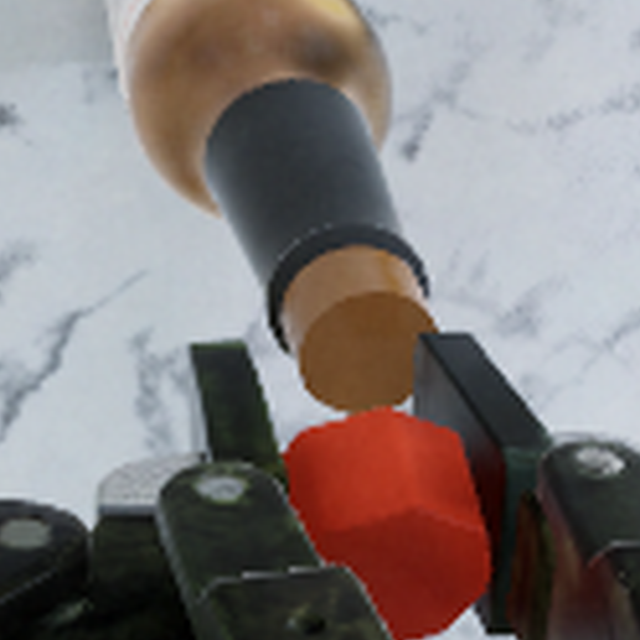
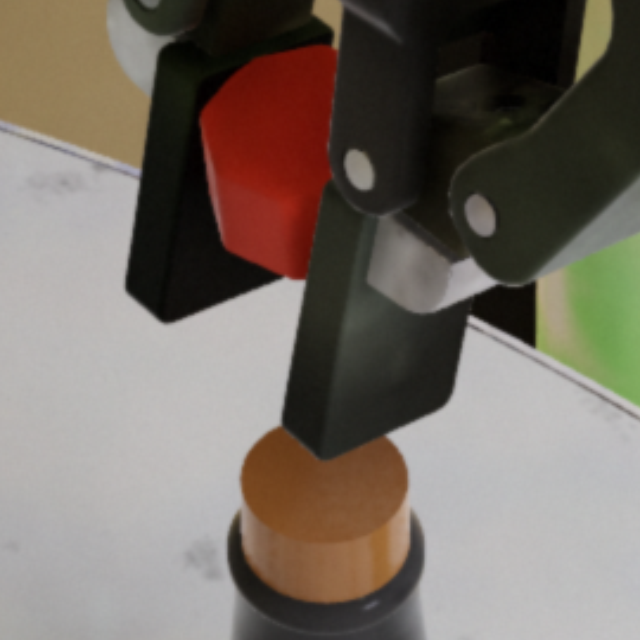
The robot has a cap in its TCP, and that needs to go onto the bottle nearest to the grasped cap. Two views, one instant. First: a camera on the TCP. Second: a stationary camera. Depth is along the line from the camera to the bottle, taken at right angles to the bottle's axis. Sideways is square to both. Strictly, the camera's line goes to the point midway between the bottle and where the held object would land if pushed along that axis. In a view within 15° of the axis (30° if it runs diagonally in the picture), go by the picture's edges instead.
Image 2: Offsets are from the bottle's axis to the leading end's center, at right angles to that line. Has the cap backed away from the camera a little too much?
Yes

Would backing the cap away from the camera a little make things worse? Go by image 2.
Yes

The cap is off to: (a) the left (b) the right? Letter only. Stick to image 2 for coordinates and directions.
a

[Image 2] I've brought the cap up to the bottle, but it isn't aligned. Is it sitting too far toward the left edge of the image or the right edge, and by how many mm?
The left edge, 0.8 mm

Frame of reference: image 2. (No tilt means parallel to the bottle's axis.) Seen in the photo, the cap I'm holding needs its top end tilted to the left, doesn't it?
No

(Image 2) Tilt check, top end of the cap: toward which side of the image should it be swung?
Right

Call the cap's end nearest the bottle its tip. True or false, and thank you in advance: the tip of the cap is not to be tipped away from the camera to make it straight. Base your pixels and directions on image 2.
True

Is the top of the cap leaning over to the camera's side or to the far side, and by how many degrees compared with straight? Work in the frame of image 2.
To the camera's side, 4 degrees.
